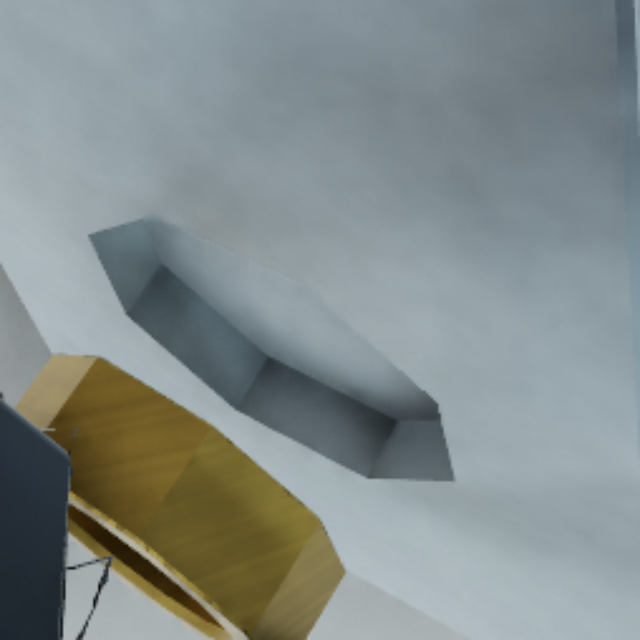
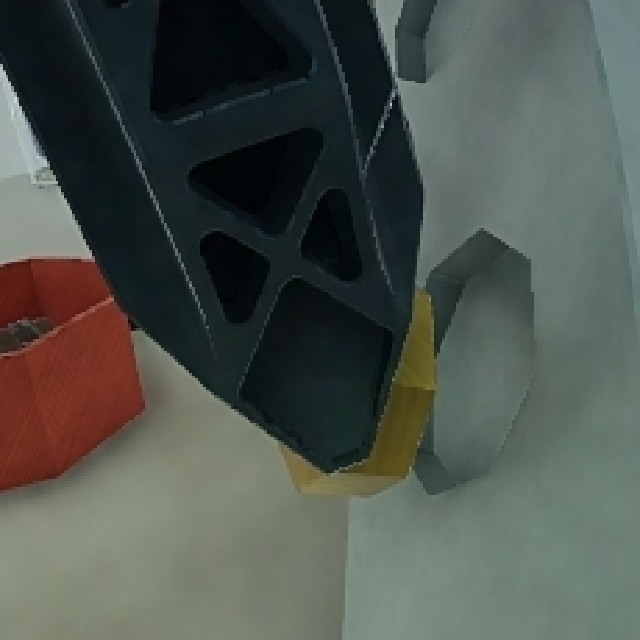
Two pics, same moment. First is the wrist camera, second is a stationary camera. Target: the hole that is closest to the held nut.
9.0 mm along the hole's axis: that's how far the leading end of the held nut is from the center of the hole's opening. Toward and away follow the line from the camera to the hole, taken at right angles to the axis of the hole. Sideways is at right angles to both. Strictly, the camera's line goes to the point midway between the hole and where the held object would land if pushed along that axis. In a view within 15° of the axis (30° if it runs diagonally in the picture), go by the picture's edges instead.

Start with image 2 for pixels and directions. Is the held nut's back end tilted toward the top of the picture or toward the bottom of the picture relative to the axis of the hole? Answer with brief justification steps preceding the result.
Leading end at (386,381)
10 mm back along its center line: (308,372)
If it were straight, that would be at (310,366)
The difference has a component of 6.7 px toward the bottom of the picture
At about 8.34 px/mm, that's 6.7 / 8.34 = 0.8 mm
Its back end leans asin(0.8 / 10) = 5° that way, so its leading end points toward the top of the picture
Answer: down
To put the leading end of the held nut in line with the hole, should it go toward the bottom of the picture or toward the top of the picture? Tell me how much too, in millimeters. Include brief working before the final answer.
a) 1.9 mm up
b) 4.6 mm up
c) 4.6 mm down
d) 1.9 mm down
Leading end at (386,381), hole at (457,361)
Gap along the axis ≈ 9.0 mm
Pushed straight in, it lands at (449,395)
Its miss has a component of 35.4 px toward the bottom of the picture
Scale that way ≈ 7.77 px/mm
Offset = 35.4 / 7.77 = 4.6 mm
Answer: b
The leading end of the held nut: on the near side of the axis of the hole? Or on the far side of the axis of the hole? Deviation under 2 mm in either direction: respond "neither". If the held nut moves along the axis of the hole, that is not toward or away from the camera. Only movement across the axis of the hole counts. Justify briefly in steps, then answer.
Image 2: leading end at (386,381), hole at (457,361)
Image 1: leading end at (198,457), hole at (265,354)
Let g be the gap along the axis, d the offset away from image 2's camera, and s the offset downward in image 2
s ≈ 4.6 mm
In image 2 it looks 7.9 mm out along the axis: 0.88 g + 0.48 d - 0.01 s = 7.9
In image 1 it looks -0.3 mm across the axis (right is positive): -1.0 d - 0.03 s = -0.3
Solving: g = 8.9 mm, d = 0.2 mm
Answer: neither
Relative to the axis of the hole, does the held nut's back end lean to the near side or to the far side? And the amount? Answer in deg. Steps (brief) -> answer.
If it were straight, the held nut would be seen about 66° from end-on
It's seen about 68° from end-on
Its back end leans 68 - 66 = 2° to the far side, so its leading end points to the near side
Answer: far side, 2°
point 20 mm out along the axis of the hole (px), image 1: (133,568)
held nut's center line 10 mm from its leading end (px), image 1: (127,563)
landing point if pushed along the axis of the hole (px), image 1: (253,367)
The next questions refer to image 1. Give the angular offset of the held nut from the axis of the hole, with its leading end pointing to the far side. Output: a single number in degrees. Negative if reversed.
-5
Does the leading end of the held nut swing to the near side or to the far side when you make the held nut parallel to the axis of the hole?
far side
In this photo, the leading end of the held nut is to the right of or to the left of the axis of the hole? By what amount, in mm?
left, 0.3 mm
